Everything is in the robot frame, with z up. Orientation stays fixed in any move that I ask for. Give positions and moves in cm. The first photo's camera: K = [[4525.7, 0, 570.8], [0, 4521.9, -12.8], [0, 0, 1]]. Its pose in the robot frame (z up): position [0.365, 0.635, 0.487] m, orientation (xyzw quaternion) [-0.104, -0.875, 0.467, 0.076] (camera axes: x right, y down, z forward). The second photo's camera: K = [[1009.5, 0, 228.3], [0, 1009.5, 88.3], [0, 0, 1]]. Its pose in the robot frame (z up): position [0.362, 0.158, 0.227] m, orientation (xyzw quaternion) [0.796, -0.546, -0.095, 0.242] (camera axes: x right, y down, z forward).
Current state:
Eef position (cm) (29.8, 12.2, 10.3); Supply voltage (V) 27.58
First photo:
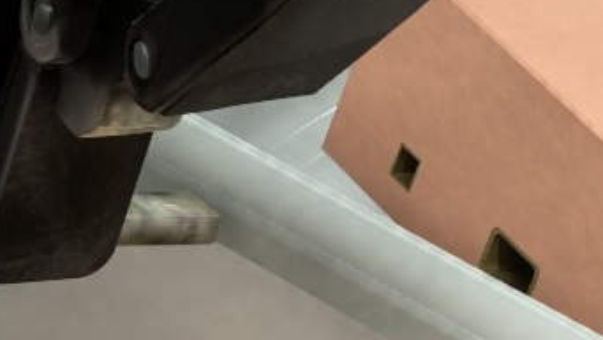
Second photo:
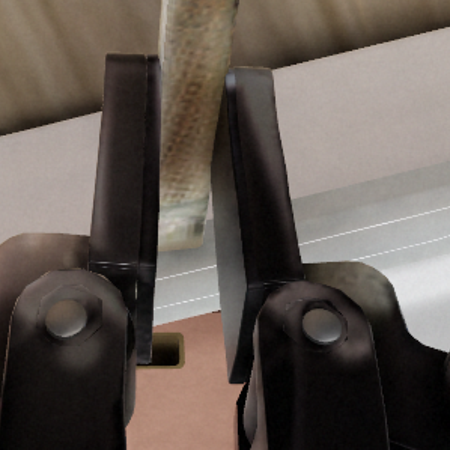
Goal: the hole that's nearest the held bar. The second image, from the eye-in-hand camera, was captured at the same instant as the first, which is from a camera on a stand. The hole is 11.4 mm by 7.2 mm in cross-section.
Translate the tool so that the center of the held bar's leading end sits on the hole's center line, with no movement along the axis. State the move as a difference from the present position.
(0.3, 0.1, -0.8)

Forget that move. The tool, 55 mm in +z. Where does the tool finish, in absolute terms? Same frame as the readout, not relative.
(29.8, 12.2, 15.8)
